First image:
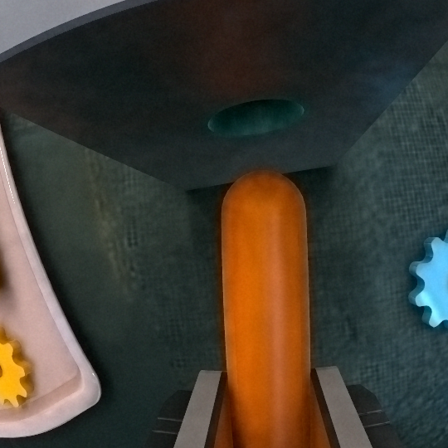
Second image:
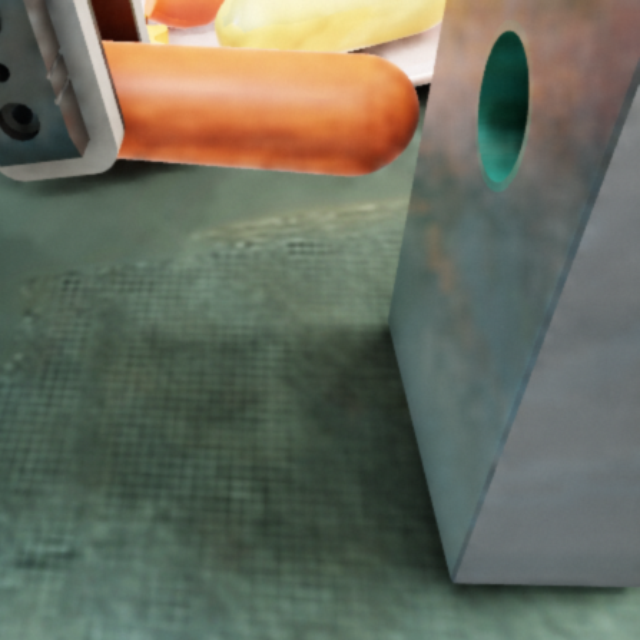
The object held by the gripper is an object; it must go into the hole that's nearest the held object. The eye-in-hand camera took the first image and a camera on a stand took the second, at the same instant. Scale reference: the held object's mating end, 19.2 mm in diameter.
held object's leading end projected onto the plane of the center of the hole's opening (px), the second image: (498, 115)
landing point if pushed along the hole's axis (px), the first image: (254, 122)
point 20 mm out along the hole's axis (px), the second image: (367, 116)
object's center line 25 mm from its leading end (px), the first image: (265, 282)
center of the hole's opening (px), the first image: (256, 119)
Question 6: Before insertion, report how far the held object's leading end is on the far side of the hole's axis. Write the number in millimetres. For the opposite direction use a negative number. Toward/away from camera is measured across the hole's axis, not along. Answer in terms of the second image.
1
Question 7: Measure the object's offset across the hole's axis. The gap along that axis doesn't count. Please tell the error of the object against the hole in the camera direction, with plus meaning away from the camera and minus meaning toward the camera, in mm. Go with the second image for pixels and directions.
+1 mm
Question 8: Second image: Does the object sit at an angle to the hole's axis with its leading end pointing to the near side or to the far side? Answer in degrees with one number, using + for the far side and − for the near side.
-5
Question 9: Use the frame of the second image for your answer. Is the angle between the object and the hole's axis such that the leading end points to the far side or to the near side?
near side
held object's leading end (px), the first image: (262, 171)
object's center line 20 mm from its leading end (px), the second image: (290, 112)
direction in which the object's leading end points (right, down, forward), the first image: [-0.03, -0.99, 0.15]
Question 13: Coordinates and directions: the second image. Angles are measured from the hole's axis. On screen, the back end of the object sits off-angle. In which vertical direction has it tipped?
Up
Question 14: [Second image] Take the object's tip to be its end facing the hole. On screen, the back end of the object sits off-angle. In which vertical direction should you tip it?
Down
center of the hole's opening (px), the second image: (501, 108)
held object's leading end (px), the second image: (418, 120)
